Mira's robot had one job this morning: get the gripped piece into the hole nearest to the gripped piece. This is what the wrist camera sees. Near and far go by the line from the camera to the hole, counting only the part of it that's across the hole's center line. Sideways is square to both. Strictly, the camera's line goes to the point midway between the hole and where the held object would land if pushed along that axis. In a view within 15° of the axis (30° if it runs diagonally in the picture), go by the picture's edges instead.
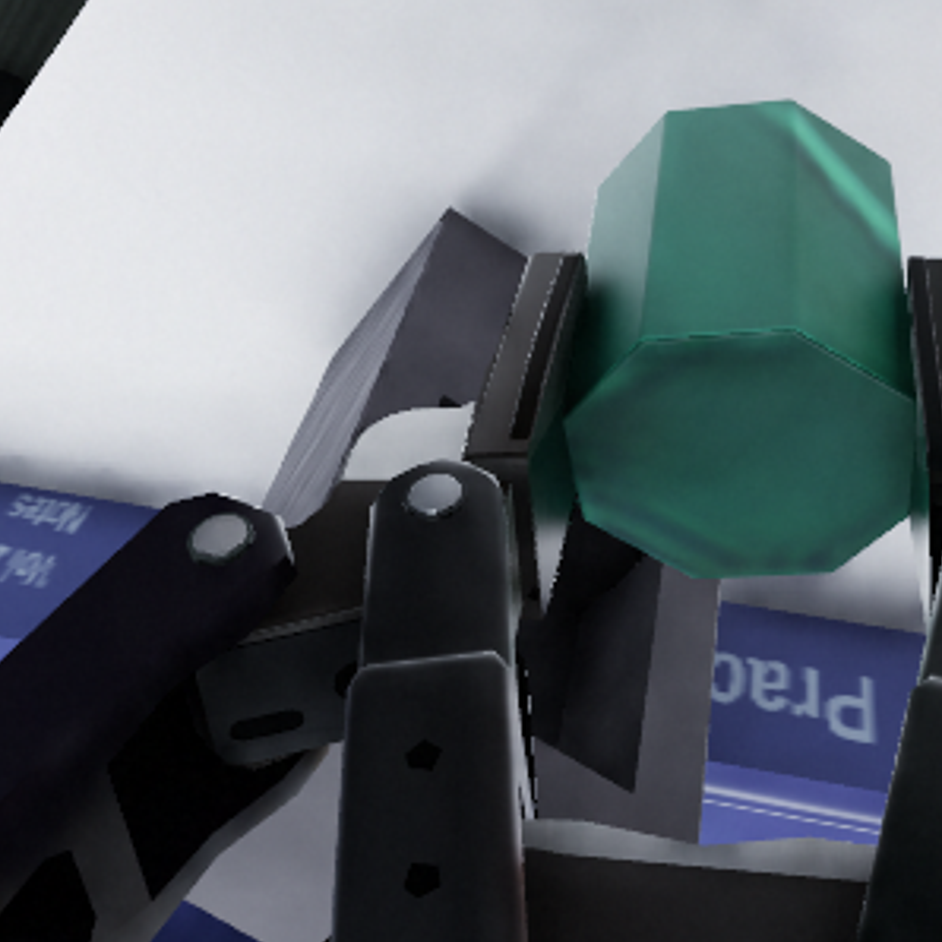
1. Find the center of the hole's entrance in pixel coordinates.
[529, 578]

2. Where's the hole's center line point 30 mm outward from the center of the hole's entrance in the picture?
[660, 446]

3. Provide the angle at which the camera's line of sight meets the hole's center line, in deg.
47.9 deg

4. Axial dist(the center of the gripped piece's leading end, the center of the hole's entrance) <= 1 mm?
No

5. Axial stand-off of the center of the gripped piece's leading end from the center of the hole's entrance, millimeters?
32.2 mm

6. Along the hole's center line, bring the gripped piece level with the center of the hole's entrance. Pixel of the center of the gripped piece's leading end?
[513, 559]

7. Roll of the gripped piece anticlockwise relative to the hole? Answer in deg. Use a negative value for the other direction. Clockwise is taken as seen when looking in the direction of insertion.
5.8

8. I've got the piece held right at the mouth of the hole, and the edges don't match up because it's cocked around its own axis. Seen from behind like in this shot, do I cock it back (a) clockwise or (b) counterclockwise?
a

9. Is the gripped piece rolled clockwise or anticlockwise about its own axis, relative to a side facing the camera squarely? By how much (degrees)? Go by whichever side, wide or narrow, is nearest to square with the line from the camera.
Anticlockwise, 29.9 deg

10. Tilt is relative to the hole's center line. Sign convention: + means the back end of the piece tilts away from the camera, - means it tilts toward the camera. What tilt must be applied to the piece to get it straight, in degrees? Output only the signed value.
+4.5

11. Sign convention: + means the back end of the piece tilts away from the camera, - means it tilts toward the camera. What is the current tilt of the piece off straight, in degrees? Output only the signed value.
-4.5
